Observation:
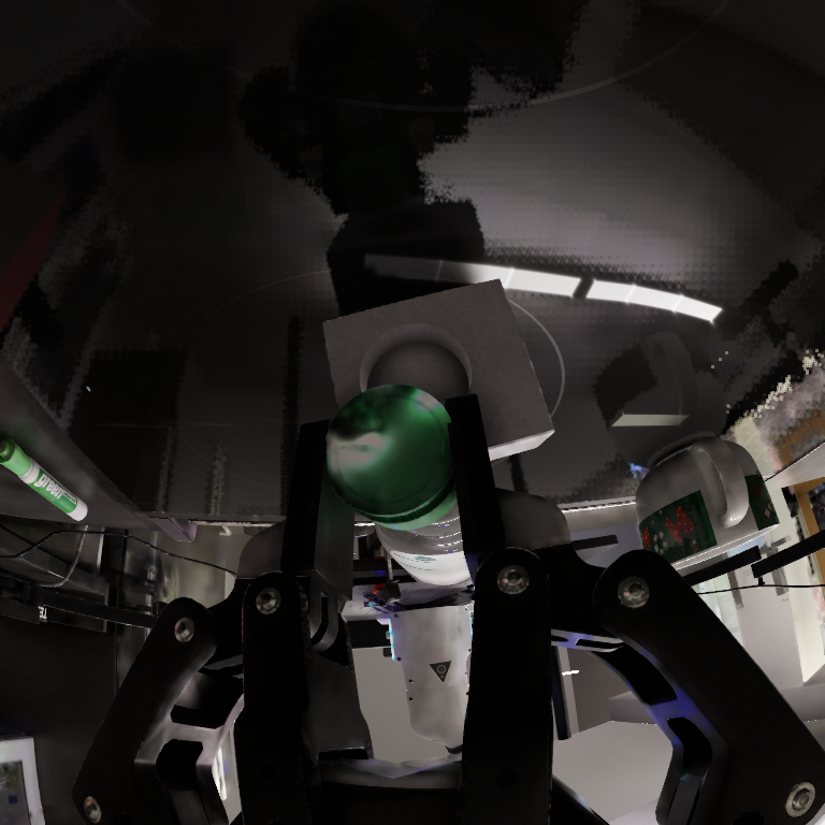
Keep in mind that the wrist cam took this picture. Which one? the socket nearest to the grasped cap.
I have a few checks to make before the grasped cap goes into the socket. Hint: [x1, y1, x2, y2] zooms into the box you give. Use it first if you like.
[230, 150, 740, 660]
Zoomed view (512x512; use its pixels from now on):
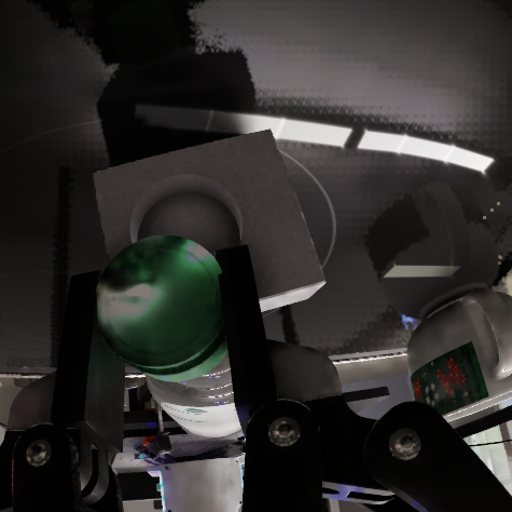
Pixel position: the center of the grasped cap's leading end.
(176, 321)
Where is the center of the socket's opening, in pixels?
(185, 224)
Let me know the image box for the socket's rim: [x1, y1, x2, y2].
[130, 174, 242, 280]
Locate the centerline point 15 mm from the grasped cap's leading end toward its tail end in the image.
(162, 304)
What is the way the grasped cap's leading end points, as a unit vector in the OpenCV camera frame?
[0.19, 0.38, 0.90]
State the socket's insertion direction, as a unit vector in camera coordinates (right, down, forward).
[0.07, 0.26, 0.96]
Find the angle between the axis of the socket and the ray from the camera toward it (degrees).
20.9°
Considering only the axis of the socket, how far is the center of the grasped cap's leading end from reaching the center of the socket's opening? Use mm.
4.5 mm
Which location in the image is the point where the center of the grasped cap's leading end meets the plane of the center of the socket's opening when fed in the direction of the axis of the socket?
(177, 324)
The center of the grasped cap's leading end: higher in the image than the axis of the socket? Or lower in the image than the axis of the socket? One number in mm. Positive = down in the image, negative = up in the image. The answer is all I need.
27.7
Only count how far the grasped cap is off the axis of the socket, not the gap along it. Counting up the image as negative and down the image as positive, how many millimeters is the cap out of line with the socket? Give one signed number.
+27.7 mm
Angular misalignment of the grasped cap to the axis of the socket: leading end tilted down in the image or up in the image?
Down
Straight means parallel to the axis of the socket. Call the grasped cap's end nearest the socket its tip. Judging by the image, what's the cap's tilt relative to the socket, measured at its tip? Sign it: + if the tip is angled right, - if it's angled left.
7.1°
